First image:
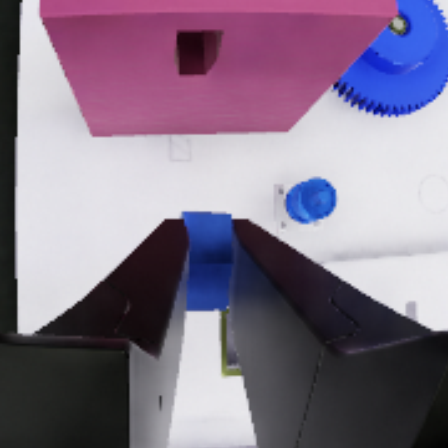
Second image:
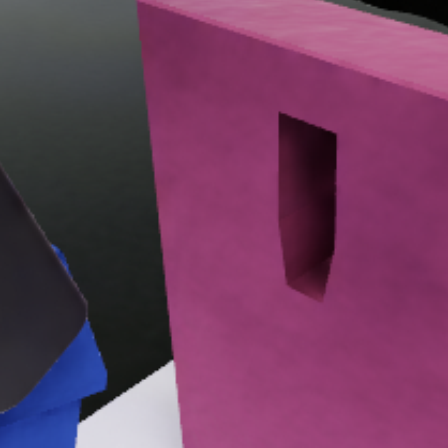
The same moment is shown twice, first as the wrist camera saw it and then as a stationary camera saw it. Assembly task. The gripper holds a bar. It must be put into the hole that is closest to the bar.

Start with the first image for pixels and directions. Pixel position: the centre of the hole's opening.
(196, 55)
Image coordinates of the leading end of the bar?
(202, 209)
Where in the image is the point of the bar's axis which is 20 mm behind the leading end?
(204, 301)
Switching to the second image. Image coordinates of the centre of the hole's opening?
(306, 215)
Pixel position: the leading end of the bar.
(83, 344)
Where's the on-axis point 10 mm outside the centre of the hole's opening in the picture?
(254, 245)
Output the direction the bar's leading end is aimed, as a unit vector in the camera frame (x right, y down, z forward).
[0.59, -0.16, 0.79]
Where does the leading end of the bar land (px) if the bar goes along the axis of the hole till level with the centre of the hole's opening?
(305, 215)
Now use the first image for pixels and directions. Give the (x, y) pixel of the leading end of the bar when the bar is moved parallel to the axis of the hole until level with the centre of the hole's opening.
(195, 55)
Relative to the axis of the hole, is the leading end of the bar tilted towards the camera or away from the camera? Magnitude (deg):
away, 16°
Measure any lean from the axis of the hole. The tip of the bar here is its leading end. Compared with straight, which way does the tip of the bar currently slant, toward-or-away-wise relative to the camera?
Away from the camera
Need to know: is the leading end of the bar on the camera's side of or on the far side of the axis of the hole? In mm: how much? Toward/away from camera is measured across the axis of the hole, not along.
far side, 0.1 mm
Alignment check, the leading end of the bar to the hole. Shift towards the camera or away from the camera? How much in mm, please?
towards, 0.1 mm
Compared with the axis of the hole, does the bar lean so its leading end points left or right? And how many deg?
right, 1°
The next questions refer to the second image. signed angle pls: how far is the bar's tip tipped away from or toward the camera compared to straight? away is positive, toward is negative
+9°
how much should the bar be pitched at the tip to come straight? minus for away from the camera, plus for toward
+9°
